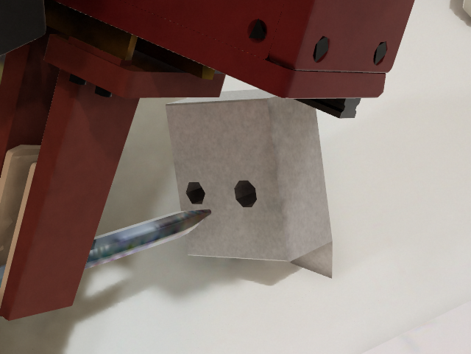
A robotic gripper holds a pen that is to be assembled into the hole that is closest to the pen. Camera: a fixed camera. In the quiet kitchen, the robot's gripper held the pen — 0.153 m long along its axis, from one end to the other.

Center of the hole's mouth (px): (245, 193)
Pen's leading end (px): (210, 211)
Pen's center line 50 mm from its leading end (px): (98, 254)
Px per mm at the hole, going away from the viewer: 2.4
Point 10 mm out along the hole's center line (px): (226, 201)
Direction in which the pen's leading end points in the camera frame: [0.61, -0.22, 0.76]
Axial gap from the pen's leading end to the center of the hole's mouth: 14 mm
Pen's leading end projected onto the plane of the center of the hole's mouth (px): (237, 200)

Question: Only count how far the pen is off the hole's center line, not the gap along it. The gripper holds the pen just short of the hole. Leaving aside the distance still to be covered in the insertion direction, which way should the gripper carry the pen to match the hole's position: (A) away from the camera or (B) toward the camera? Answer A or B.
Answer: B
